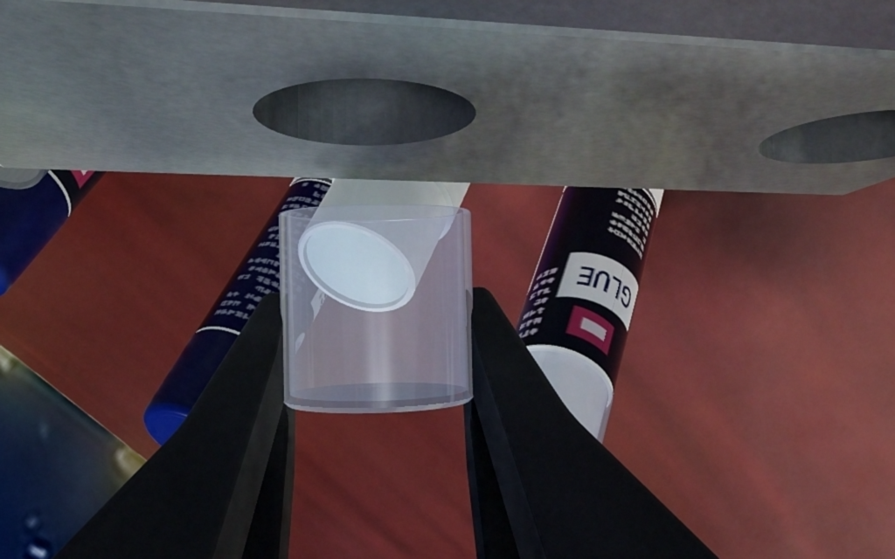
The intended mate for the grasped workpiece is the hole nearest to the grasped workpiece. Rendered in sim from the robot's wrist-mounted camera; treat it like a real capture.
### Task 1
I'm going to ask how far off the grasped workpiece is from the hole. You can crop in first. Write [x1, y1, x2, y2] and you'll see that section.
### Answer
[30, 0, 560, 530]
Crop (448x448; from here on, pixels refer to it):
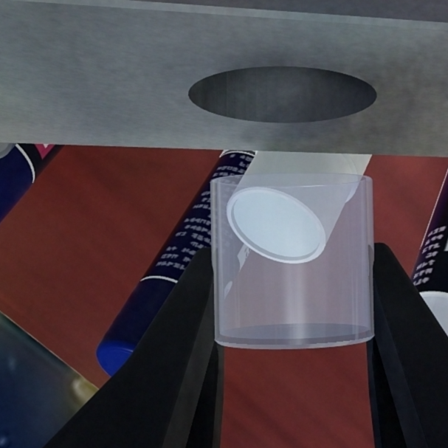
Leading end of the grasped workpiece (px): (291, 180)
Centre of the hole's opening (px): (283, 97)
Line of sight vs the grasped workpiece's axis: 85.1 degrees
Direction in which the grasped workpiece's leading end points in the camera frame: [-0.02, -1.00, 0.01]

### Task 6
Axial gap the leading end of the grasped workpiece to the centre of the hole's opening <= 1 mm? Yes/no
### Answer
No
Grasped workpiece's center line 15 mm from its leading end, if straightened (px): (292, 276)
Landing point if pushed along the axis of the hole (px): (291, 127)

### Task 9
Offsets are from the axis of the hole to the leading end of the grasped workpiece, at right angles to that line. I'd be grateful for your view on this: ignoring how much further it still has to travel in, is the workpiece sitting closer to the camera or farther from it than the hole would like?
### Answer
farther

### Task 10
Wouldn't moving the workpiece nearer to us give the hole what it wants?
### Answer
Yes

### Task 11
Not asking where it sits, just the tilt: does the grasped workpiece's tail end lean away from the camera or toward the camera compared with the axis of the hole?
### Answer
Away

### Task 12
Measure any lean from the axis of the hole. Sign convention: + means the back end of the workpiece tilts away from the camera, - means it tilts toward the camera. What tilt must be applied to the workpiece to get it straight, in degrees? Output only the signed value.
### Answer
-6.5
